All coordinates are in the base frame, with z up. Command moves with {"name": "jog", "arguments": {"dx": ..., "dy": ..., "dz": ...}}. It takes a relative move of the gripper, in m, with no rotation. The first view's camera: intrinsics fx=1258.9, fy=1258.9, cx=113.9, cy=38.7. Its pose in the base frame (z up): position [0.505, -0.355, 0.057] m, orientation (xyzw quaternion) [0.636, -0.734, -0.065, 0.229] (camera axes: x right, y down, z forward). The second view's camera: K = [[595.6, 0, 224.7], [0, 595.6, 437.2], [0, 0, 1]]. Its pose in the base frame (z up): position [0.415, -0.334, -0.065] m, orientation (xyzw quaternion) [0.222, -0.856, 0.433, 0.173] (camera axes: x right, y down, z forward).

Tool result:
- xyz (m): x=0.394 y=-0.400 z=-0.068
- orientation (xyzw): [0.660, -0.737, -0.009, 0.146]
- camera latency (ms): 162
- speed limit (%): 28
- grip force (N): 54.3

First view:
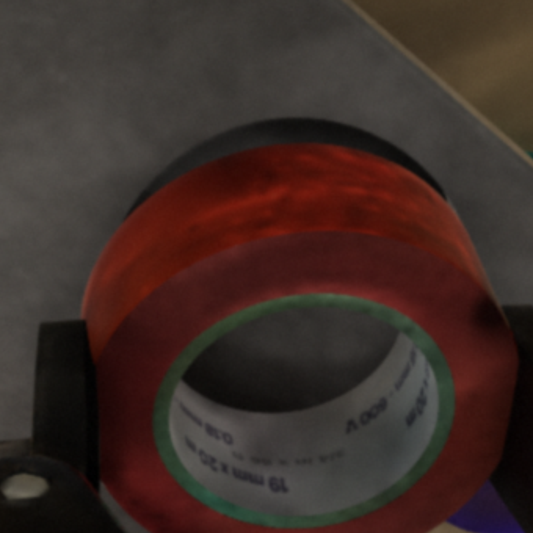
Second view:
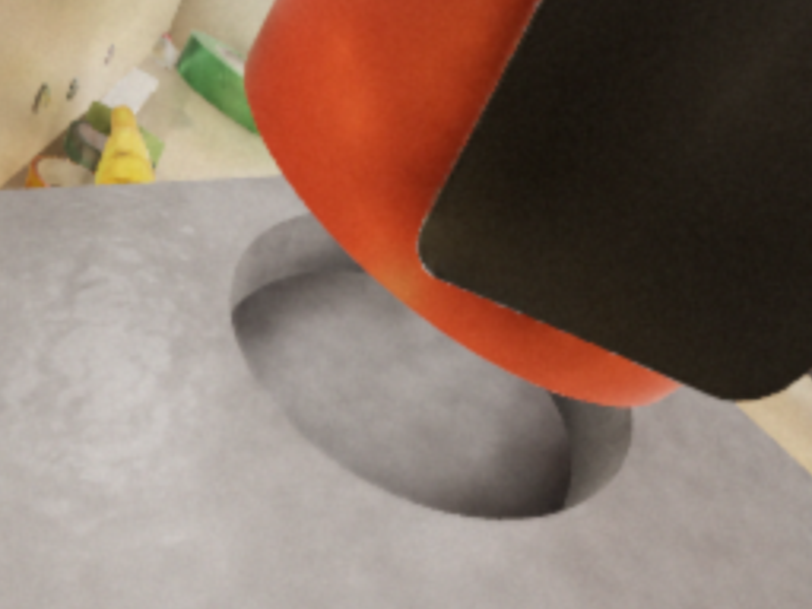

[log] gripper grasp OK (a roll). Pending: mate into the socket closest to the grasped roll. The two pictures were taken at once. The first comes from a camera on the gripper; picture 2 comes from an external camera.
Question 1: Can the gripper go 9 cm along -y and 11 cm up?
{"name": "jog", "arguments": {"dx": 0.000, "dy": -0.090, "dz": 0.110}}
